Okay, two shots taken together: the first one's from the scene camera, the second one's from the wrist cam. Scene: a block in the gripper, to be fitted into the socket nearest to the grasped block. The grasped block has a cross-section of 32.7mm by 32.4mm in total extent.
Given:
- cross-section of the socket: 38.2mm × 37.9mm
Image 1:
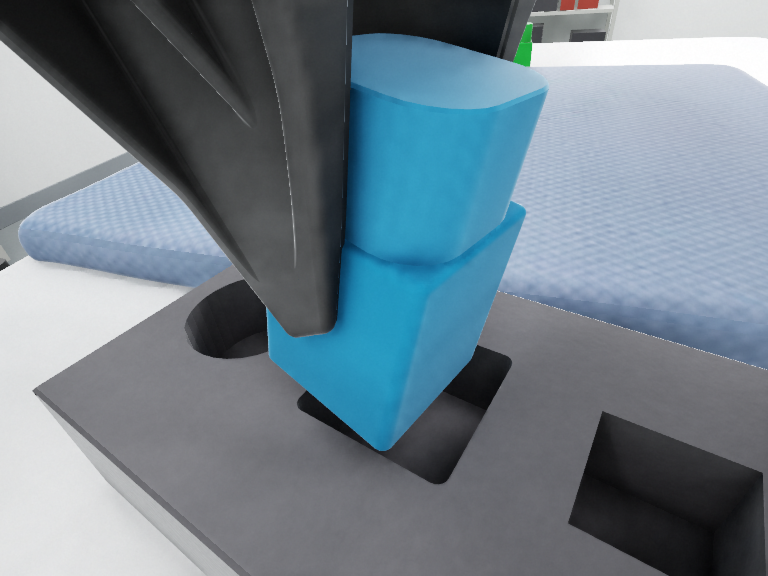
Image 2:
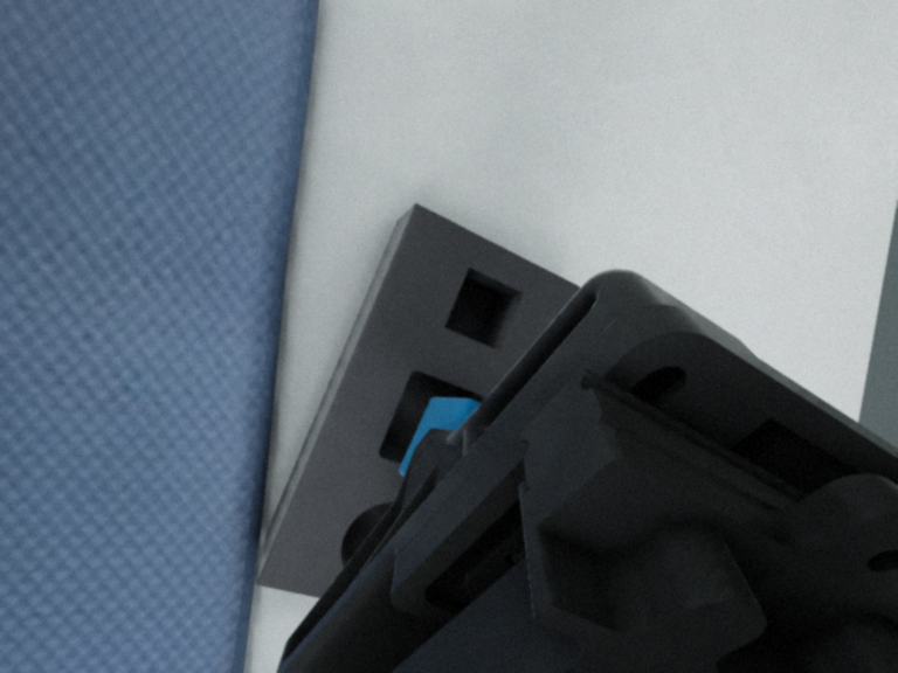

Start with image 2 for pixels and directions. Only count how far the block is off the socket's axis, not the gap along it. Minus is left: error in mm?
3 mm

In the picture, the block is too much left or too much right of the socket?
Too much right

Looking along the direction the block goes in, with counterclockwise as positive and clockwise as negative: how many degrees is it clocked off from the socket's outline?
-6°

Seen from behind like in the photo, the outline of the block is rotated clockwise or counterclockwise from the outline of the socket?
clockwise

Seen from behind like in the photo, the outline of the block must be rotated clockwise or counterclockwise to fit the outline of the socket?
counterclockwise

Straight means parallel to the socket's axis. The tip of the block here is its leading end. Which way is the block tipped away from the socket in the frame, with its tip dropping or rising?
dropping

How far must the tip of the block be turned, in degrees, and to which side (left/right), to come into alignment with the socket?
3 degrees, right

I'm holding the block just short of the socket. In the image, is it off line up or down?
down
